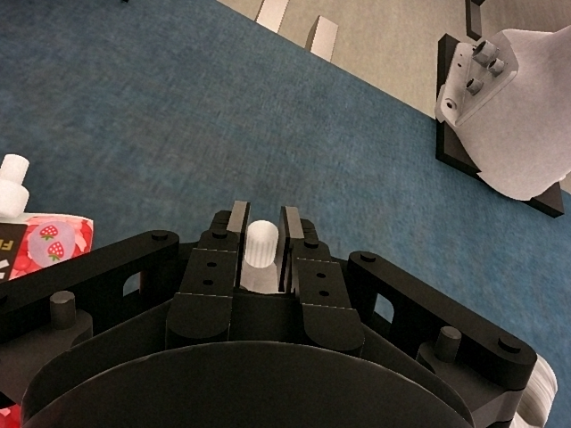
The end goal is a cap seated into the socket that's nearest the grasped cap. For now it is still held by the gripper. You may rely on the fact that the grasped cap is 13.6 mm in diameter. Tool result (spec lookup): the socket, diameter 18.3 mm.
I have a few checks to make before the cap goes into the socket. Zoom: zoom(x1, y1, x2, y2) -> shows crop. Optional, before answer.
zoom(170, 190, 320, 340)
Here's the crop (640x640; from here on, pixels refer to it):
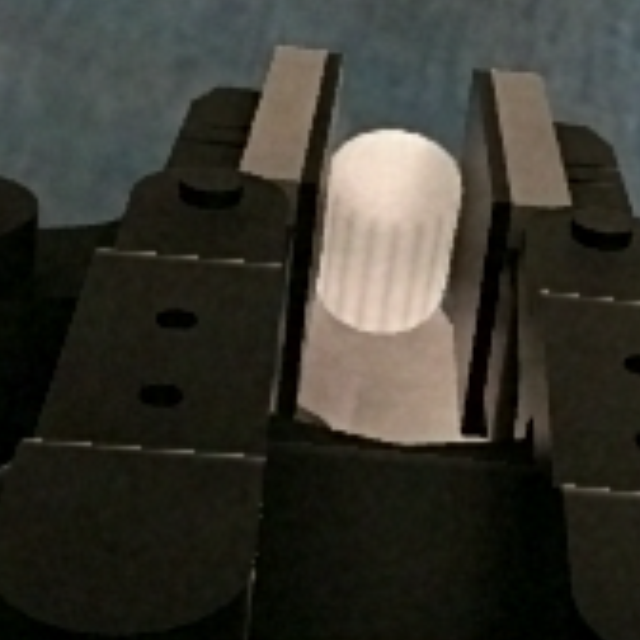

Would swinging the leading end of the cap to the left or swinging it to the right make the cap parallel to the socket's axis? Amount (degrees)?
left, 1°

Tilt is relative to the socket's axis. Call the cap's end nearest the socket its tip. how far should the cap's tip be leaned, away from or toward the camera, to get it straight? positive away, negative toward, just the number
-6°

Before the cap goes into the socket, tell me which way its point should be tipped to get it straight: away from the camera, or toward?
Toward

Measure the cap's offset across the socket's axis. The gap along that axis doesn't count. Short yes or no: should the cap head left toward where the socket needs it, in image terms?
Yes

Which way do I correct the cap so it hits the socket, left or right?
left

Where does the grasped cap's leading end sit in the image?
[378, 290]

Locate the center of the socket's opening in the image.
[276, 392]

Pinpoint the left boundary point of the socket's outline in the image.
[194, 380]

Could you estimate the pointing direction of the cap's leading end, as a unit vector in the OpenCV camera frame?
[-0.14, 0.72, 0.68]

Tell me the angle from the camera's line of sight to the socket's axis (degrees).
44°

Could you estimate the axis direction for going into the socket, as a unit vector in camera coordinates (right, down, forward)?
[-0.17, 0.79, 0.59]

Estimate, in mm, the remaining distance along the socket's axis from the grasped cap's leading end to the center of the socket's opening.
19.0 mm

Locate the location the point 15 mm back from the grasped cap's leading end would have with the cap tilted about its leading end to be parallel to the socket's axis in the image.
[397, 182]

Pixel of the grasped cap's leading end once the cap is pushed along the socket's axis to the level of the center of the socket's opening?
[357, 412]

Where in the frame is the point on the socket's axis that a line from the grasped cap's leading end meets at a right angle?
[293, 269]
